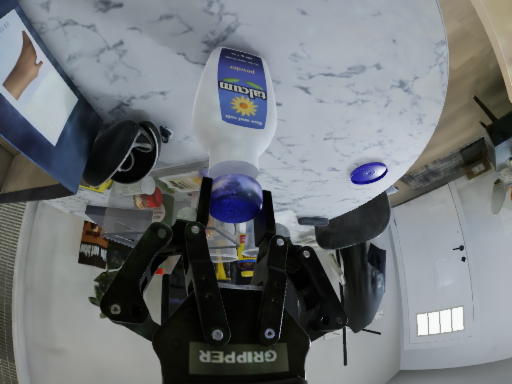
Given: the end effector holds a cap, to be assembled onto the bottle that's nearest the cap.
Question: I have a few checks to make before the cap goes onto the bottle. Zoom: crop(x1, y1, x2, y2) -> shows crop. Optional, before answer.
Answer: crop(170, 140, 270, 240)
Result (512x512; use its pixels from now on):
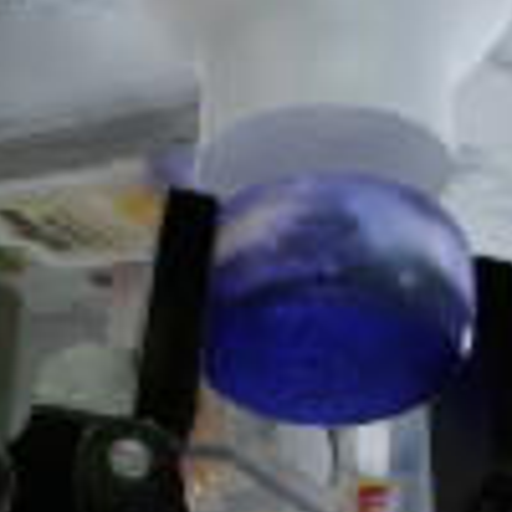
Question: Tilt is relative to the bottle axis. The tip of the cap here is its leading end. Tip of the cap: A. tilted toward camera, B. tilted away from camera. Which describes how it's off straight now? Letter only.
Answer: B
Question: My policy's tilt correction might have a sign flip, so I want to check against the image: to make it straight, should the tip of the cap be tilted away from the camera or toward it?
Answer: The tip should be tilted toward the camera.
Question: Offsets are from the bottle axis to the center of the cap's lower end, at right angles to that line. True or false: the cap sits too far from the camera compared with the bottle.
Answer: True
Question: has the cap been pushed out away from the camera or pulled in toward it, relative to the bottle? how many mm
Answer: pushed out away from the camera, 7.3 mm
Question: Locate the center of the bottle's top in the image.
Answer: (325, 175)
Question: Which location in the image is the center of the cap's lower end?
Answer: (330, 266)
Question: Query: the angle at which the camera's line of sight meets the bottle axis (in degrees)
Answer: 60°
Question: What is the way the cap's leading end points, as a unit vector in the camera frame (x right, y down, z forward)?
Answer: [-0.04, -0.78, 0.62]
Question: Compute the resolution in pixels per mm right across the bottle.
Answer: 7.1
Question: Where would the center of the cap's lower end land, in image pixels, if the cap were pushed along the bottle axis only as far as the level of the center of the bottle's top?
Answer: (330, 200)
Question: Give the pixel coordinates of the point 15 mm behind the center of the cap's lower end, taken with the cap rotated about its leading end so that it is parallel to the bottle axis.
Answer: (331, 364)
